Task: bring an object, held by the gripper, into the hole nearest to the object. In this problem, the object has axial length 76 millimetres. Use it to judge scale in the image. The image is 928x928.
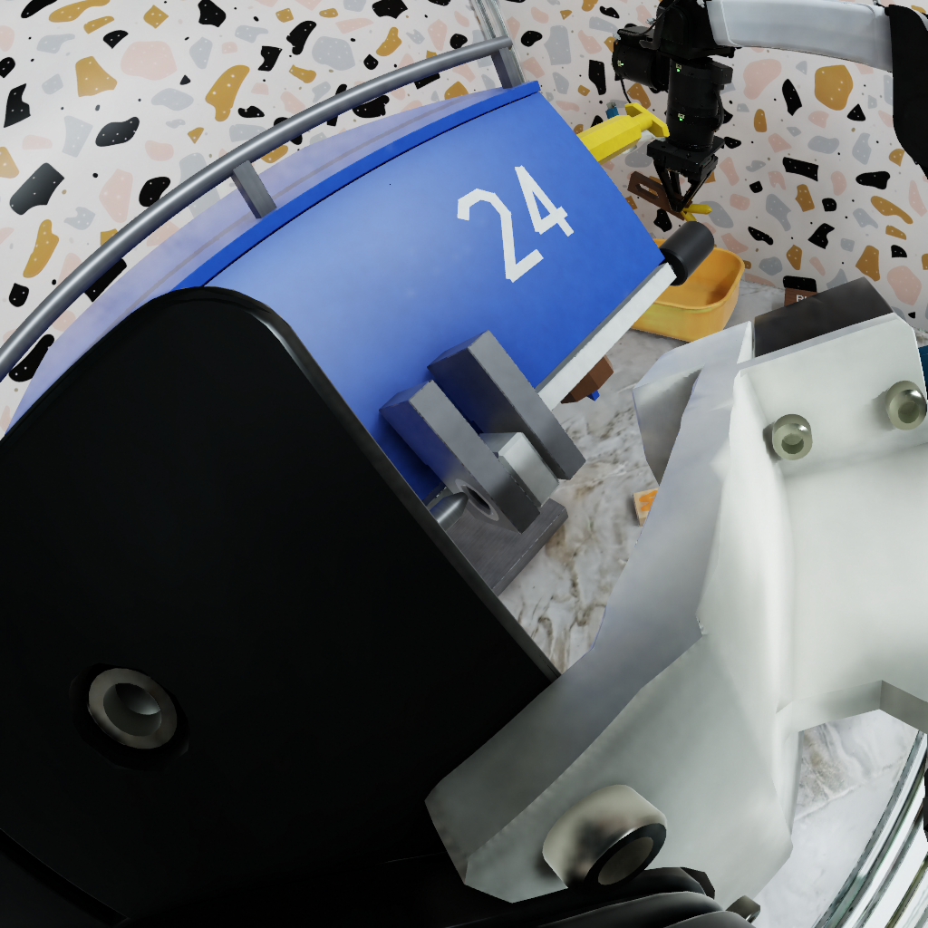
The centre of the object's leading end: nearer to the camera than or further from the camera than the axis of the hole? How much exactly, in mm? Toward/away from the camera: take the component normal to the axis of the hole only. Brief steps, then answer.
Leading end at [465, 495], hole at [476, 500]
Gap along the axis ≈ 1.7 mm
Pushed straight in, it lands at [469, 490]
Its miss has a component of 1.7 px nearer to the camera
Scale that way ≈ 0.85 px/mm
Offset = 1.7 / 0.85 = 2.0 mm
=> nearer, 2.0 mm

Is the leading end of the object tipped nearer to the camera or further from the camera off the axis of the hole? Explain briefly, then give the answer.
If it were straight, the object would be seen about 77° from end-on
It's seen about 72° from end-on
Its back end leans 77 - 72 = 5° nearer to the camera, so its leading end points further from the camera
=> further
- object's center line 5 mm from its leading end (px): [452, 507]
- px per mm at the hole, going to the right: 3.7
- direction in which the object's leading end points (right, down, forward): [0.69, -0.63, 0.35]
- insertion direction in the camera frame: [0.68, -0.68, 0.26]
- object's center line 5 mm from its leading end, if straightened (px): [452, 508]
